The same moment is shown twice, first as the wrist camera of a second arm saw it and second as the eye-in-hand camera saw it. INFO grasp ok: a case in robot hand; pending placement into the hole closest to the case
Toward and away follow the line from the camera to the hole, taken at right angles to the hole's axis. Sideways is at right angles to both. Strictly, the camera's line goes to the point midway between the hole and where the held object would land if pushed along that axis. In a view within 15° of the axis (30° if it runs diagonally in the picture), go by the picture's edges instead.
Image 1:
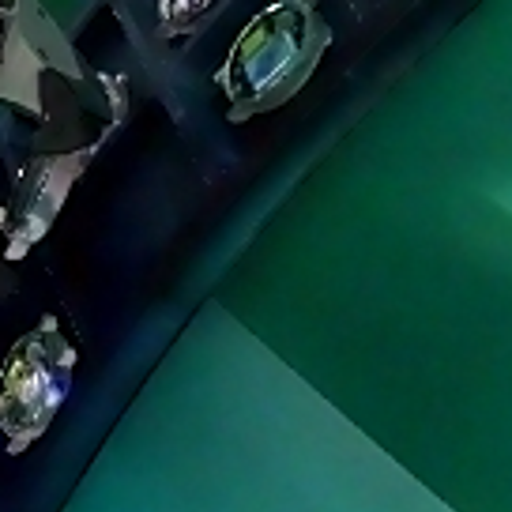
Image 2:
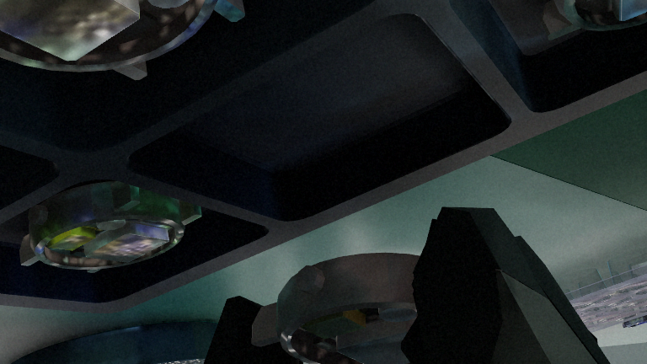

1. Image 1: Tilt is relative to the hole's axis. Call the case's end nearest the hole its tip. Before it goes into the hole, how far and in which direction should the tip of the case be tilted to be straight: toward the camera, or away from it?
16.7° away from the camera
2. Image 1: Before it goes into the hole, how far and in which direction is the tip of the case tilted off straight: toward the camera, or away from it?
16.7° toward the camera
